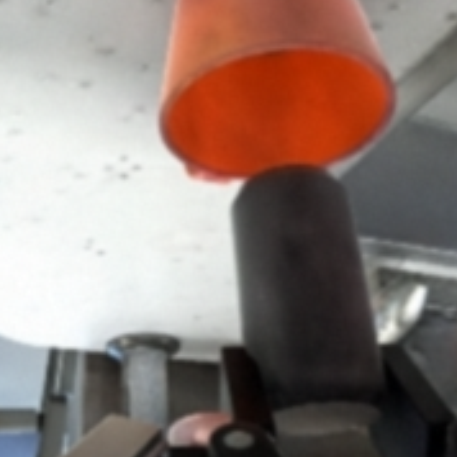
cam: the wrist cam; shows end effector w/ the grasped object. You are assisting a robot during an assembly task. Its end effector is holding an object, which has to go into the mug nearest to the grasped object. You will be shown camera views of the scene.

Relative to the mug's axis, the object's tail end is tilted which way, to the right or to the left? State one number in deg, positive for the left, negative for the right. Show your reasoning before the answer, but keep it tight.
Leading end at (287, 192)
50 mm back along its center line: (317, 397)
If it were straight, that would be at (312, 401)
The difference has a component of 4.4 px to the right
At about 4.93 px/mm, that's 4.4 / 4.93 = 0.9 mm
Its tail end leans asin(0.9 / 50) = 1° that way, so its leading end points to the left
=> -1
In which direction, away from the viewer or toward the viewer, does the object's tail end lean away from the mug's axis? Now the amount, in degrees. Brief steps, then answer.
If it were straight, the object would be seen about 61° from end-on
It's seen about 58° from end-on
Its tail end leans 61 - 58 = 3° toward the viewer, so its leading end points away from the viewer
=> Toward, 3°
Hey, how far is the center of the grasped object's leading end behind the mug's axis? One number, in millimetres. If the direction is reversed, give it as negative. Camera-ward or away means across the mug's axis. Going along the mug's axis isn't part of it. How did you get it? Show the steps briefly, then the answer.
Leading end at (287, 192), mug at (275, 122)
Gap along the axis ≈ 18.1 mm
Pushed straight in, it lands at (279, 129)
Its miss has a component of 7.8 px away from the viewer
Scale that way ≈ 2.29 px/mm
Offset = 7.8 / 2.29 = 3.4 mm
=> 3.4
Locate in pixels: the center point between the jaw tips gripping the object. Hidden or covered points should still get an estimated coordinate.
(308, 377)
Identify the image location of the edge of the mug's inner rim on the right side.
(387, 106)
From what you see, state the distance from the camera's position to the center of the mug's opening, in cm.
19.1 cm
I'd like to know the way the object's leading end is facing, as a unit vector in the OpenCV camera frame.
[-0.03, -0.87, 0.50]
